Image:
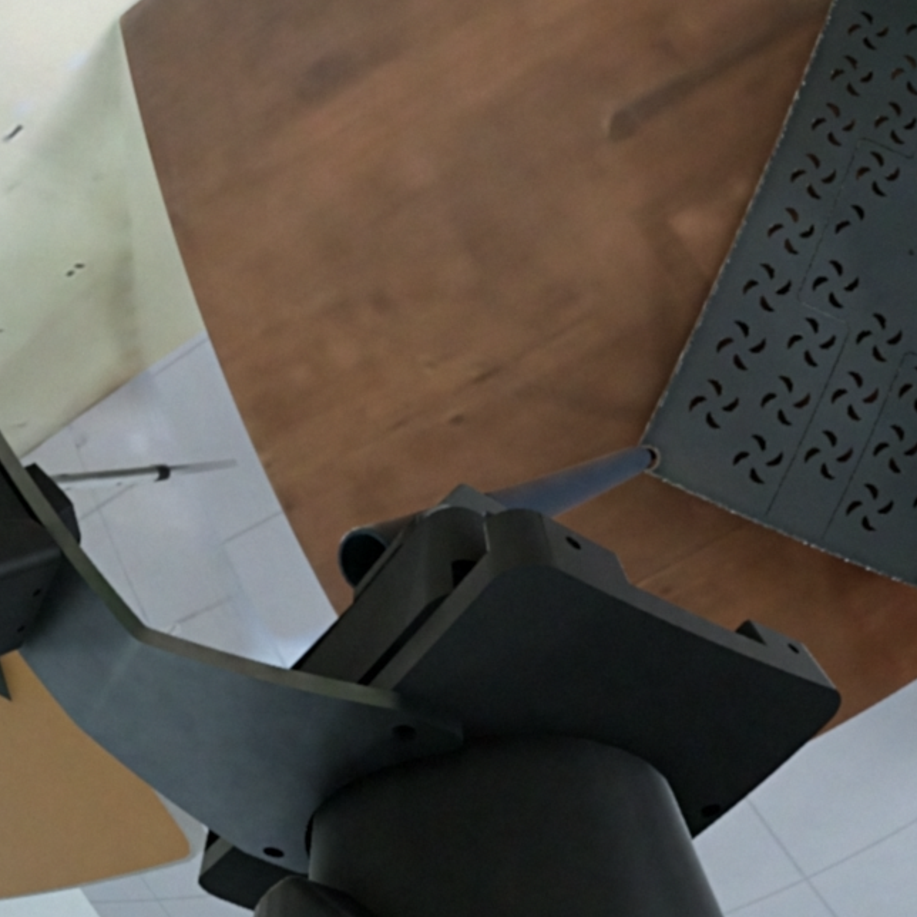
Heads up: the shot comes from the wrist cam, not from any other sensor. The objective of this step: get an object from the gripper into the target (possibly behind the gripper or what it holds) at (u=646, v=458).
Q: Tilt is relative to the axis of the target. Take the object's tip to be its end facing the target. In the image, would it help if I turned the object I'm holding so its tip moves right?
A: No
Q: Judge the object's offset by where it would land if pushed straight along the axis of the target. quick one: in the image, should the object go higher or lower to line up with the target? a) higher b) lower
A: b
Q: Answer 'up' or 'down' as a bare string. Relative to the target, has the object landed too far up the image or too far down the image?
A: up
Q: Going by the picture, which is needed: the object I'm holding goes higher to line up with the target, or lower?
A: lower
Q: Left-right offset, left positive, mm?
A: 2.1 mm
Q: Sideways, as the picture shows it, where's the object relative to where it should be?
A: Too far left
